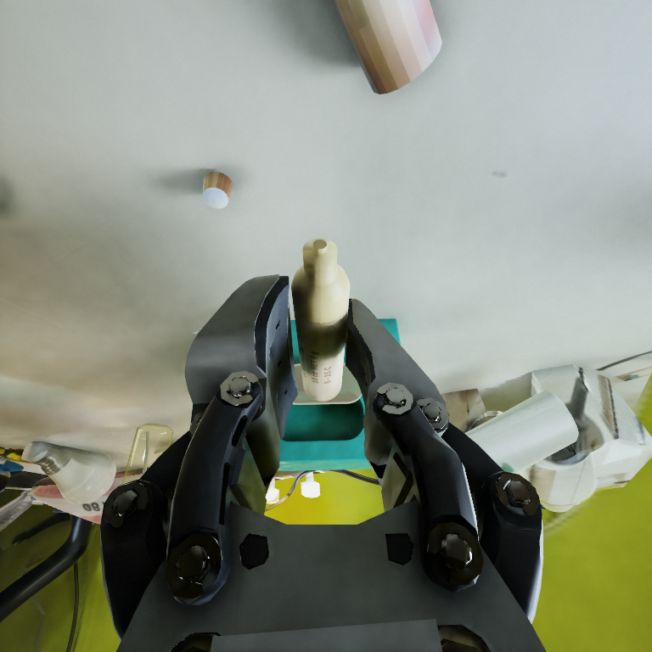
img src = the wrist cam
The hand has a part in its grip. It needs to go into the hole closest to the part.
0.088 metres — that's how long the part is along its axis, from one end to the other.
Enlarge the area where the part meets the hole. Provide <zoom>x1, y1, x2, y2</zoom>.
<zoom>170, 220, 510, 560</zoom>
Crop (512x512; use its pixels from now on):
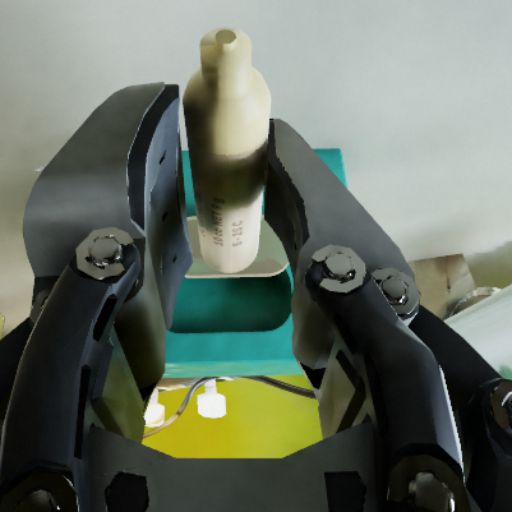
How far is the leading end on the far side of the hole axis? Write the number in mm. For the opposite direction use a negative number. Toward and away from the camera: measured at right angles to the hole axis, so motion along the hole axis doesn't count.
14.9
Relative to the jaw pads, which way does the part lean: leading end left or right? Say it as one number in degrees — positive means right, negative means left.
-0.2
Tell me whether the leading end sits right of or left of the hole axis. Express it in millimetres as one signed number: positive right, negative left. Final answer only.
2.5
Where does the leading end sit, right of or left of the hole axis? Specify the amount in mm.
2.5 mm right
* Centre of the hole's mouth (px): (222, 293)
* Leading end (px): (229, 247)
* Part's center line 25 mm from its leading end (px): (228, 208)
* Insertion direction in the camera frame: [0.00, 0.57, 0.82]
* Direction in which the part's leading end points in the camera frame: [0.00, 0.57, 0.82]
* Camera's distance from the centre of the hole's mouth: 16.3 cm
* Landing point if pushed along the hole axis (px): (229, 248)
